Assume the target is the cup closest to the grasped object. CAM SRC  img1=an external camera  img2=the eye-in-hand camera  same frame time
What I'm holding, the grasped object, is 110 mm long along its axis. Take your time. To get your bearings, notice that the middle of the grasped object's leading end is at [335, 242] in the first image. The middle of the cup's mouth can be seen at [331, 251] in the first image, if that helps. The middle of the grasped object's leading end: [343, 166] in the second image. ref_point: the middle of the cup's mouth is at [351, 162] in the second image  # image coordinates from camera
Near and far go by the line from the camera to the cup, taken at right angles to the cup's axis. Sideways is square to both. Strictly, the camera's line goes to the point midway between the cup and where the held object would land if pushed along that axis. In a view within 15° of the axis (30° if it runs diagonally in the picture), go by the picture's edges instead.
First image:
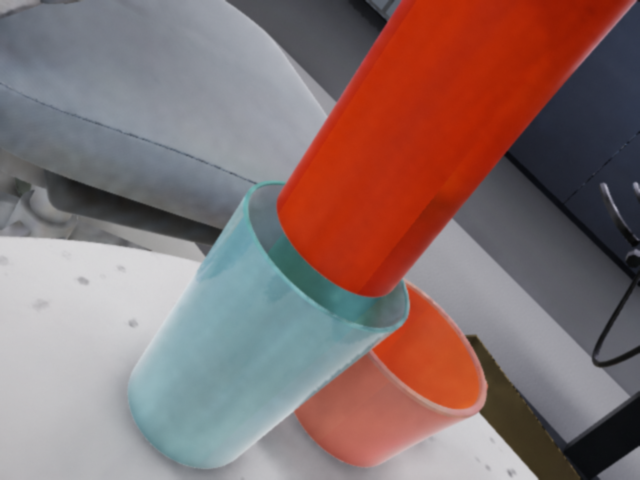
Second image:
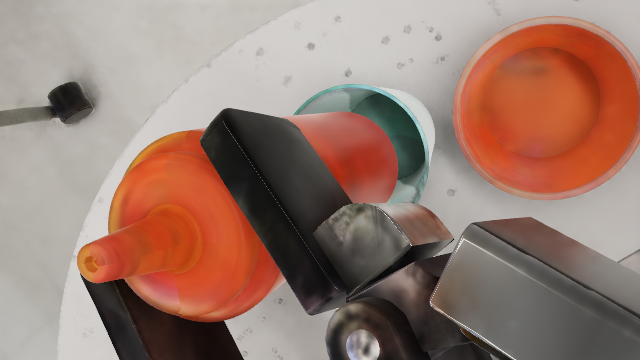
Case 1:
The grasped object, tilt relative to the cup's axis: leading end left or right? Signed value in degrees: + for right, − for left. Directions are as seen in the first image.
0
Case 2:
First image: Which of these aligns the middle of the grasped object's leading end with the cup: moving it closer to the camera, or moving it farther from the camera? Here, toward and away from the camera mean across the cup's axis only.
farther
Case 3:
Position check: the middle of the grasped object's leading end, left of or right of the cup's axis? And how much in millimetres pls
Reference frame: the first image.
left, 0.7 mm
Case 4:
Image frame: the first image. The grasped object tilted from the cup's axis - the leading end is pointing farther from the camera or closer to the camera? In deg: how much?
farther, 1 deg
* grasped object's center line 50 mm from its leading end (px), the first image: [487, 70]
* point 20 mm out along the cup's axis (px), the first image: [384, 190]
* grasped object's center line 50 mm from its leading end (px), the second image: [289, 204]
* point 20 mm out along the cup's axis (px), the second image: [334, 173]
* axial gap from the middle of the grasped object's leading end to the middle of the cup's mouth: 3.2 mm
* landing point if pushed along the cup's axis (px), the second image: [346, 165]
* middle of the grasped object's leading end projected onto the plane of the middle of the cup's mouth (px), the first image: [326, 251]
